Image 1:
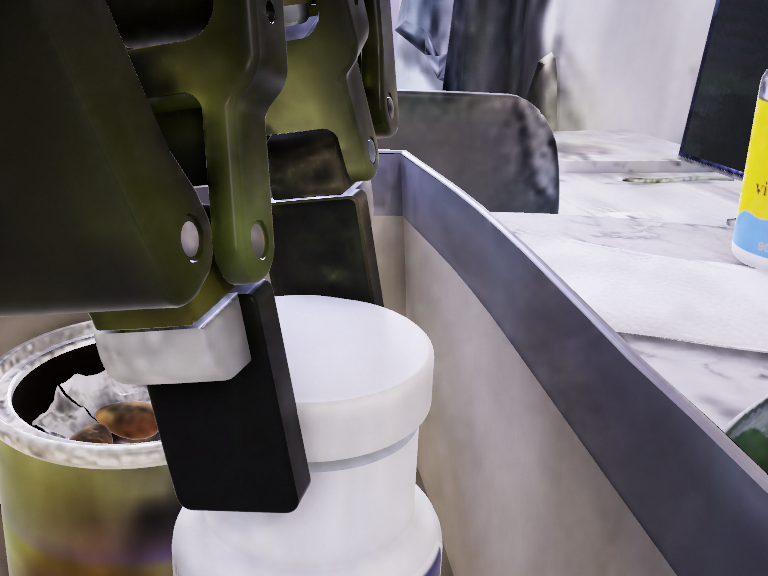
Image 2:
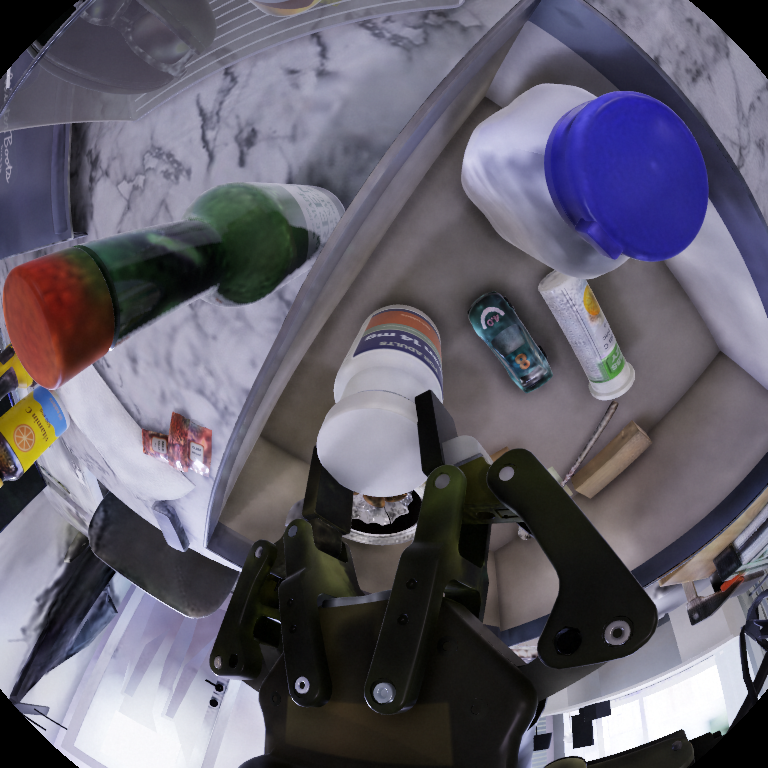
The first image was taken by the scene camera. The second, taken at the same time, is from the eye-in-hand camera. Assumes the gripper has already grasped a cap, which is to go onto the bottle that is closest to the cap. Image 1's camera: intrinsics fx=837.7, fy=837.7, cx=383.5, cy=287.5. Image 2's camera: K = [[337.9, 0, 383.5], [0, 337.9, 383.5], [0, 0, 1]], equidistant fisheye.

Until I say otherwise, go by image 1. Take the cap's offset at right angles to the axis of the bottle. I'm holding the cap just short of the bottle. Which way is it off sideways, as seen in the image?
Left.

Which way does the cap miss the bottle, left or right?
left

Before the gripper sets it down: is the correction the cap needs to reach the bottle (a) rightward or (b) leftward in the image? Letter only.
a

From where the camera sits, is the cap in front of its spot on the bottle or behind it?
behind

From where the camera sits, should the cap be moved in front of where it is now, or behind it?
in front

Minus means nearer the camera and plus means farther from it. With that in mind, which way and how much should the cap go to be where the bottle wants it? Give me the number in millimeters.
-1.5 mm
